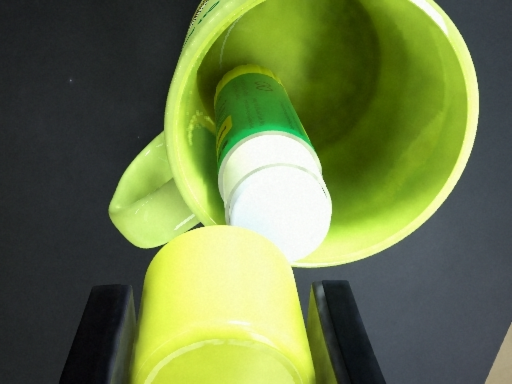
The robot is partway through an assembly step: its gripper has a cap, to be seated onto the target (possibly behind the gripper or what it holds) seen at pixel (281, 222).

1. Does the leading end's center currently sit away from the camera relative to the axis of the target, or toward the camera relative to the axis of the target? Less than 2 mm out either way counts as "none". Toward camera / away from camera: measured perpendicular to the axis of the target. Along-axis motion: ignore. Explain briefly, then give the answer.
Leading end at [219, 290], target at [281, 222]
Gap along the axis ≈ 24.2 mm
Pushed straight on, it lands at [218, 232]
Its miss has a component of 1.7 px away from the camera
Scale that way ≈ 3.6 px/mm
Offset = 1.7 / 3.6 = 0.5 mm
So: none
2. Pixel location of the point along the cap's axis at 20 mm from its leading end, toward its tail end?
[221, 359]
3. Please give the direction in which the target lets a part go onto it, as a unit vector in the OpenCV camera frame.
[-0.07, -0.42, 0.90]
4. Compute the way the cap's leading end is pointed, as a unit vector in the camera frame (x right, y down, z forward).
[-0.07, -0.44, 0.90]
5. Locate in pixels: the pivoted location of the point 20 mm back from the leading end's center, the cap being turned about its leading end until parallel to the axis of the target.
[221, 358]
